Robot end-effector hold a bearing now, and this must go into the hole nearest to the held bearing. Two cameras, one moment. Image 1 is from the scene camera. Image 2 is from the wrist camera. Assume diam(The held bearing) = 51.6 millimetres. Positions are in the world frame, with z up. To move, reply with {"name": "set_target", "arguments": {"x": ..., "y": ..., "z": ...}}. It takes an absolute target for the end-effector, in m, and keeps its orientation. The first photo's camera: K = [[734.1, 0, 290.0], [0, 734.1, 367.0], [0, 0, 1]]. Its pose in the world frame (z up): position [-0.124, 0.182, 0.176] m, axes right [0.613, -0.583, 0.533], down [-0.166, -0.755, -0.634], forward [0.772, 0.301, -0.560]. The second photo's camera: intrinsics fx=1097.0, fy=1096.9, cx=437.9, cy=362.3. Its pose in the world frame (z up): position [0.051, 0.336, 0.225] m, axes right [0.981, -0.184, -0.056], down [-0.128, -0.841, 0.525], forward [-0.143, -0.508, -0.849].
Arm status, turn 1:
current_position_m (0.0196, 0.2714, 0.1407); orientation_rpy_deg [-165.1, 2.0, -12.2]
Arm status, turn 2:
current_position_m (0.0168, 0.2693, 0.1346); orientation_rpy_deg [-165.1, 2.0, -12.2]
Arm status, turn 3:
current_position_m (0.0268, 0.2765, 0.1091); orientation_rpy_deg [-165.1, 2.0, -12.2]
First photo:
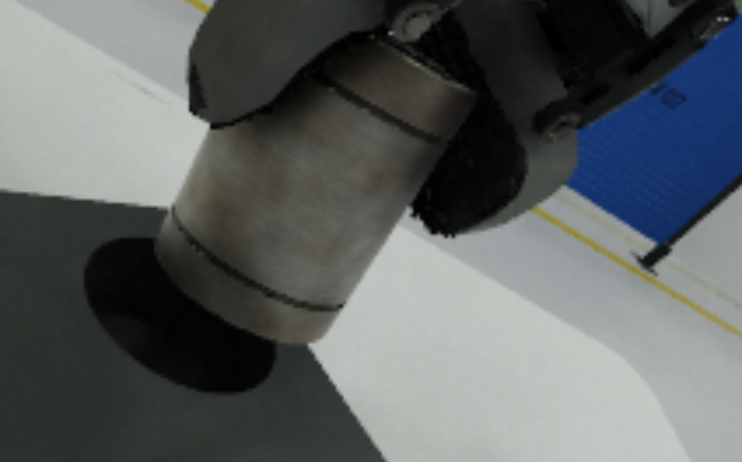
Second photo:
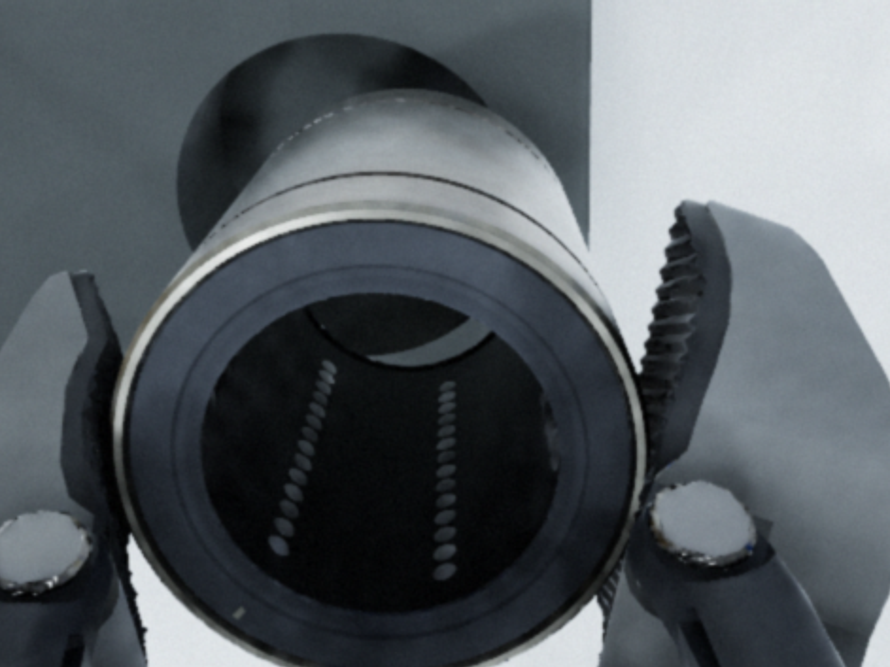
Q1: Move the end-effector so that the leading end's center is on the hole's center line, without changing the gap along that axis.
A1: {"name": "set_target", "arguments": {"x": 0.0167, "y": 0.2807, "z": 0.1091}}

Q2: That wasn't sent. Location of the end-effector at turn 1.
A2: (0.0196, 0.2714, 0.1407)

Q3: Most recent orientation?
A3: [-165.1, 2.0, -12.2]

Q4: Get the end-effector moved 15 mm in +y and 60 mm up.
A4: {"name": "set_target", "arguments": {"x": 0.0268, "y": 0.2915, "z": 0.1691}}
